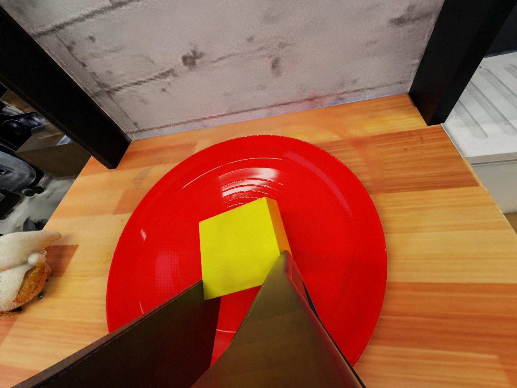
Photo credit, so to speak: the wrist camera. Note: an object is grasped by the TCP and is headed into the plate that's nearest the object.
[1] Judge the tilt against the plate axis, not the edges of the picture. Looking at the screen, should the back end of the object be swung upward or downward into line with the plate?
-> upward
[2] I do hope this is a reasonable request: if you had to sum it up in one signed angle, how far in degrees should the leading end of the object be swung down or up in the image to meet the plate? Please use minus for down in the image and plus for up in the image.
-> -7°
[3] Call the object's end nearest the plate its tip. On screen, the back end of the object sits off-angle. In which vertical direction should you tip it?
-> Up
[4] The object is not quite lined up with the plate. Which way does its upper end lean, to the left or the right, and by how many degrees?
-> To the left, 8°
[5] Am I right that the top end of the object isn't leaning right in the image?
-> Yes
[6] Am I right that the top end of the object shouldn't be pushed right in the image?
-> No
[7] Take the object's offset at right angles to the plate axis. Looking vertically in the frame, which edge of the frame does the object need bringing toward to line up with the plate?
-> The top edge
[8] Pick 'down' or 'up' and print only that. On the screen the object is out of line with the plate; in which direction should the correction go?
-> up
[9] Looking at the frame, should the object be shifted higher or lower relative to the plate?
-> Higher
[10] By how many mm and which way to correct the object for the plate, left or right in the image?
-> 17 mm left
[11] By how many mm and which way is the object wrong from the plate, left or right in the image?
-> 17 mm right
